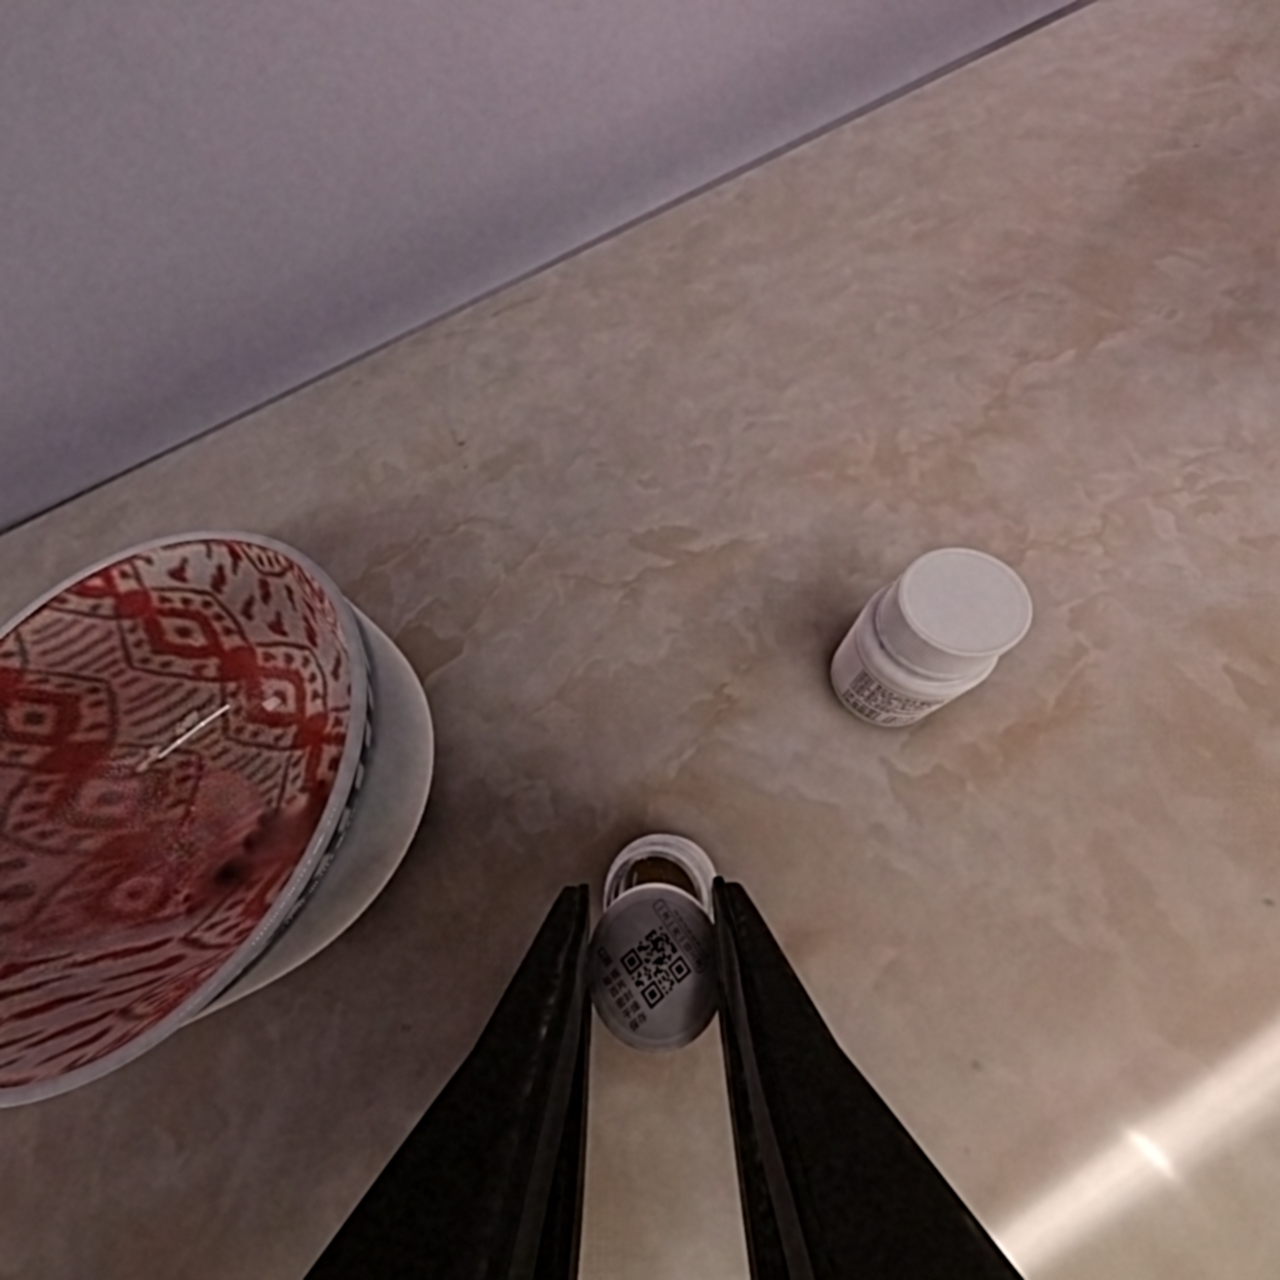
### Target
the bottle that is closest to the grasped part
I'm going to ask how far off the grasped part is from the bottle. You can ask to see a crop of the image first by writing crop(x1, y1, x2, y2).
crop(430, 780, 800, 1150)
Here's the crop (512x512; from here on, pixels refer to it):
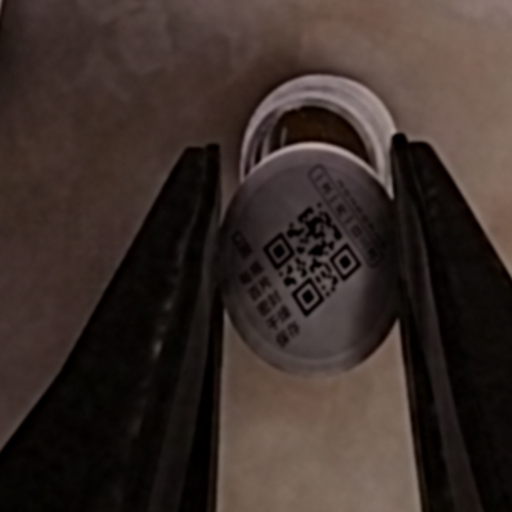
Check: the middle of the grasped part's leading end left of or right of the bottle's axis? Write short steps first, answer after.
Leading end at [313, 244], bottle at [310, 172]
Gap along the axis ≈ 6.9 mm
Pushed straight on, it lands at [318, 234]
Its miss has a component of 7.2 px right
Scale that way ≈ 6.34 px/mm
Offset = 7.2 / 6.34 = 1.1 mm
So: Right
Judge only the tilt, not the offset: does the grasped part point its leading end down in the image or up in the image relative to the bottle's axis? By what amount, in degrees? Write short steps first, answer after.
Leading end at [313, 244]
10 mm back along its center line: [312, 254]
If it were straight, that would be at [305, 260]
The difference has a component of 5.6 px up in the image
At about 8.97 px/mm, that's 5.6 / 8.97 = 0.6 mm
Its back end leans asin(0.6 / 10) = 3° that way, so its leading end points down in the image
So: Down, 3°
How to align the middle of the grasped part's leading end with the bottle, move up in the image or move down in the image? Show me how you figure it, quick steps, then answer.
Leading end at [313, 244], bottle at [310, 172]
Gap along the axis ≈ 6.9 mm
Pushed straight on, it lands at [318, 234]
Its miss has a component of 61.5 px down in the image
Scale that way ≈ 7.32 px/mm
Offset = 61.5 / 7.32 = 8.4 mm
So: Up
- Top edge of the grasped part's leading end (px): [312, 142]
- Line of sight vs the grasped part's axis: 7°
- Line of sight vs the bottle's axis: 9°
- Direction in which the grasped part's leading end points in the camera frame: [0.04, 0.44, 0.90]
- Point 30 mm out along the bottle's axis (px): [282, 202]
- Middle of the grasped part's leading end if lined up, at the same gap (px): [305, 178]
